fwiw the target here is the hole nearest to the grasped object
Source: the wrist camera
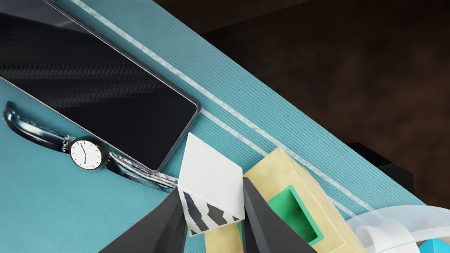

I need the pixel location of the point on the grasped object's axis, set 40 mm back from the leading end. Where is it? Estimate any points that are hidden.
[158, 173]
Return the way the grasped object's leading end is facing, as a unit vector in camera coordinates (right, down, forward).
[0.68, 0.54, 0.50]
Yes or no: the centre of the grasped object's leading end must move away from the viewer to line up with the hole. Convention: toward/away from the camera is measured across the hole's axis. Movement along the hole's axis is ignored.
no
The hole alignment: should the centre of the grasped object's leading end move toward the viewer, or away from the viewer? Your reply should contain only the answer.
toward
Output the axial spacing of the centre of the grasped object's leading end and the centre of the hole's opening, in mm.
30 mm
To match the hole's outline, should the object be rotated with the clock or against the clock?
against
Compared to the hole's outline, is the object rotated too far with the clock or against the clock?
with
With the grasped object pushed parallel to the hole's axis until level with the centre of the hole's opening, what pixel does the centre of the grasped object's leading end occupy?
[248, 218]
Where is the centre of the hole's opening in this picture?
[273, 229]
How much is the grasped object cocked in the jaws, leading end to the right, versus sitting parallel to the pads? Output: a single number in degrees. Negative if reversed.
45.5
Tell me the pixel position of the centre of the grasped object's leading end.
[216, 202]
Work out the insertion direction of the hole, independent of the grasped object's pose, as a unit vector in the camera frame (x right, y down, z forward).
[0.67, 0.55, 0.50]
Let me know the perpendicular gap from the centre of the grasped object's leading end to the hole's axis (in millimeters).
20 mm
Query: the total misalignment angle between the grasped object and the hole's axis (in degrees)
0.2°
